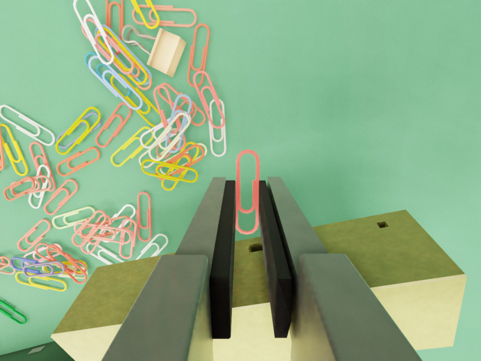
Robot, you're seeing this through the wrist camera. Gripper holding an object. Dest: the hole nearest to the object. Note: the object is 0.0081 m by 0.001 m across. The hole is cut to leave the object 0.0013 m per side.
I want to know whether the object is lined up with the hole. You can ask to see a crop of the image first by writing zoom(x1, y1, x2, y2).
zoom(160, 110, 330, 280)
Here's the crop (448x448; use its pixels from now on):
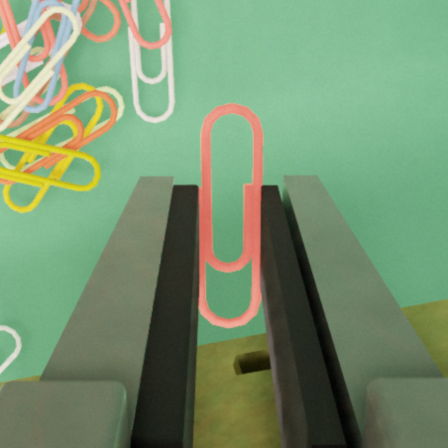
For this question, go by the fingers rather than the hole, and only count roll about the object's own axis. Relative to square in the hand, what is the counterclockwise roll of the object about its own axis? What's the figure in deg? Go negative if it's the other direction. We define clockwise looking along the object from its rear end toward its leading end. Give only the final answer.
-1
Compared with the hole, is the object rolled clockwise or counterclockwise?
Counterclockwise
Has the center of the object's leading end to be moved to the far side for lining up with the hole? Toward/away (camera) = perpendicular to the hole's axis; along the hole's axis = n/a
No
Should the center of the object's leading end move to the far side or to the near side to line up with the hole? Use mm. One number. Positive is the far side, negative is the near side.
-0.8
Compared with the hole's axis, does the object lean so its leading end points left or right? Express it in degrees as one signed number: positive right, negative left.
-16
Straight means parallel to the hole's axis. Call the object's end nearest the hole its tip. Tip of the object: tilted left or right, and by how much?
Left by 16°
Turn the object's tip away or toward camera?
away
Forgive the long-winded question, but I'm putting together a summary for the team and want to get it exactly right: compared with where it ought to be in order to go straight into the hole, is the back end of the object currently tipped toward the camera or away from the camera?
Away
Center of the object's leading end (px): [228, 328]
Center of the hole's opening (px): [274, 358]
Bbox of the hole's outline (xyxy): [233, 341, 315, 374]
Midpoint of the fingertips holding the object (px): [228, 230]
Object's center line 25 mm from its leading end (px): [227, 126]
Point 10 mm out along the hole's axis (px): [255, 296]
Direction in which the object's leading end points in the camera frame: [0.01, 0.98, 0.20]
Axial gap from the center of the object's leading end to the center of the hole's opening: 6.1 mm
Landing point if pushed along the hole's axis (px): [240, 364]
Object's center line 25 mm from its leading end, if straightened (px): [170, 150]
